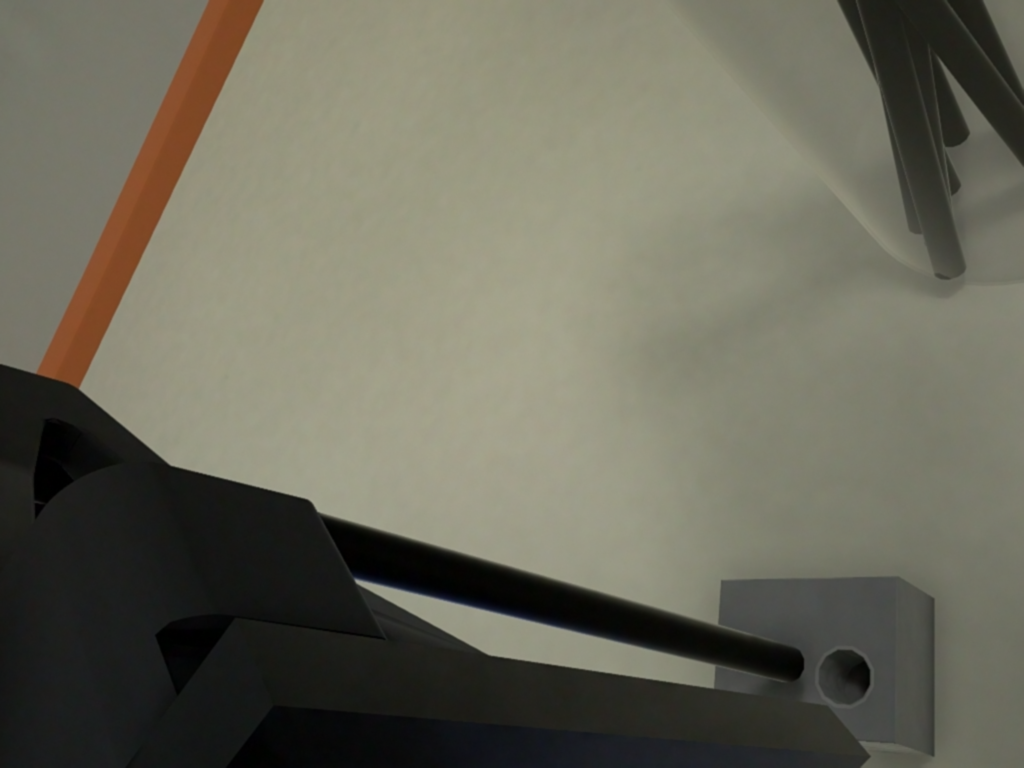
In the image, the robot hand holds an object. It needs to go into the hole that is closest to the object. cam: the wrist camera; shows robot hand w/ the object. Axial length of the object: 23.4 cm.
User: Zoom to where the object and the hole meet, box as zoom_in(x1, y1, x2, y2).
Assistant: zoom_in(680, 558, 890, 768)
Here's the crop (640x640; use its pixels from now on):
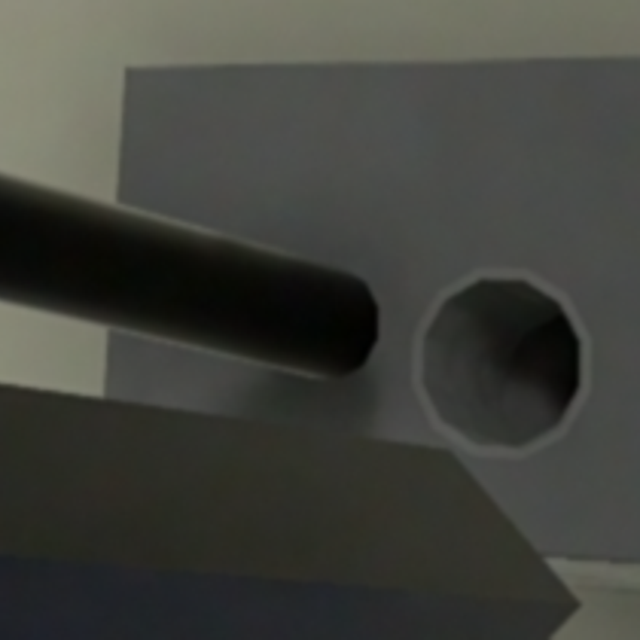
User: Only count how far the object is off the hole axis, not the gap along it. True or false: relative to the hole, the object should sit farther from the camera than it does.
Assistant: False
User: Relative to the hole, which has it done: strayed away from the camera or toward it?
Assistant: away
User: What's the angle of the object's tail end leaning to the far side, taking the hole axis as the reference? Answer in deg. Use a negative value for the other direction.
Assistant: 4
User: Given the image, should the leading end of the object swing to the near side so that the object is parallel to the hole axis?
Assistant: no
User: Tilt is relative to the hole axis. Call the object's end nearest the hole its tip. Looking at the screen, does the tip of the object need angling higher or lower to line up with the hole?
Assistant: Lower
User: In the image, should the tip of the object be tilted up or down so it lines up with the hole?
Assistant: down
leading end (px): (330, 322)
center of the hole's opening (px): (500, 361)
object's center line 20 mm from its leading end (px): (187, 285)
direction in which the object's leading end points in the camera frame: [0.69, 0.30, 0.66]
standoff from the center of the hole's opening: 0.011 m
